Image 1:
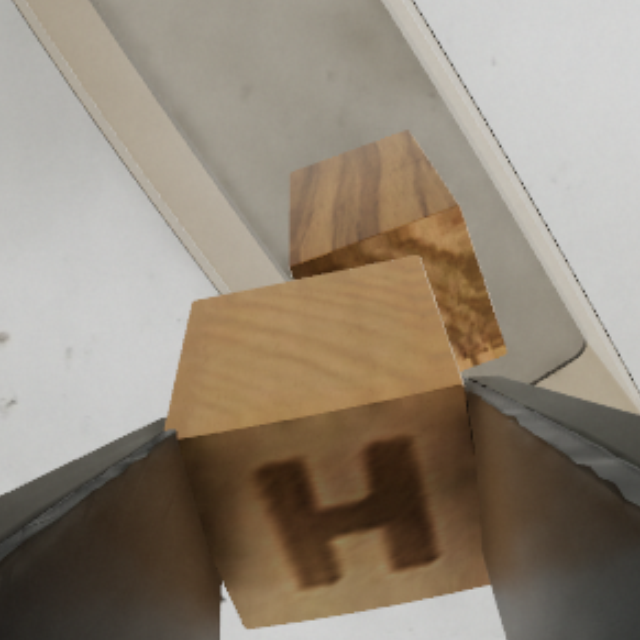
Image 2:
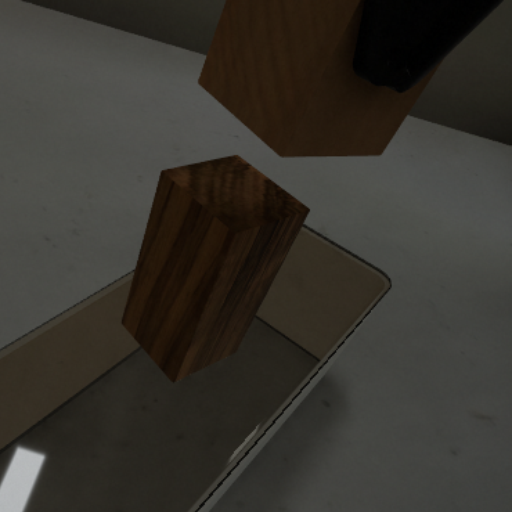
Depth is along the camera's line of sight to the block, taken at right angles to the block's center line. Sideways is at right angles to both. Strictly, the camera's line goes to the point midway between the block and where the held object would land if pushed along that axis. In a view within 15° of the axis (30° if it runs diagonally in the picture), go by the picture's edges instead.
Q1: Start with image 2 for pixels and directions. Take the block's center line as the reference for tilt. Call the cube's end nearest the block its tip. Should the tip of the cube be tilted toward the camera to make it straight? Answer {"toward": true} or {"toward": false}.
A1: {"toward": false}
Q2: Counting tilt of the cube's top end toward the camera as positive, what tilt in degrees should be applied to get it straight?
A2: 2°
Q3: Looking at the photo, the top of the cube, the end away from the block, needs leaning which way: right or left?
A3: left
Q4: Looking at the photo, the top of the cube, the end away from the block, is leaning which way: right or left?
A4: right
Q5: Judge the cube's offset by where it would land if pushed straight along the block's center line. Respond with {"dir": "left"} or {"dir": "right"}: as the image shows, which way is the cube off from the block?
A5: {"dir": "right"}
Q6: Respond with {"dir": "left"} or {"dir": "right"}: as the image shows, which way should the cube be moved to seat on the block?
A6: {"dir": "left"}
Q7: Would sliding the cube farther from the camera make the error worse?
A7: No
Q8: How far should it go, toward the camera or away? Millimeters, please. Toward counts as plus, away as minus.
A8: -12.9 mm
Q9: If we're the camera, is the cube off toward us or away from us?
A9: toward us
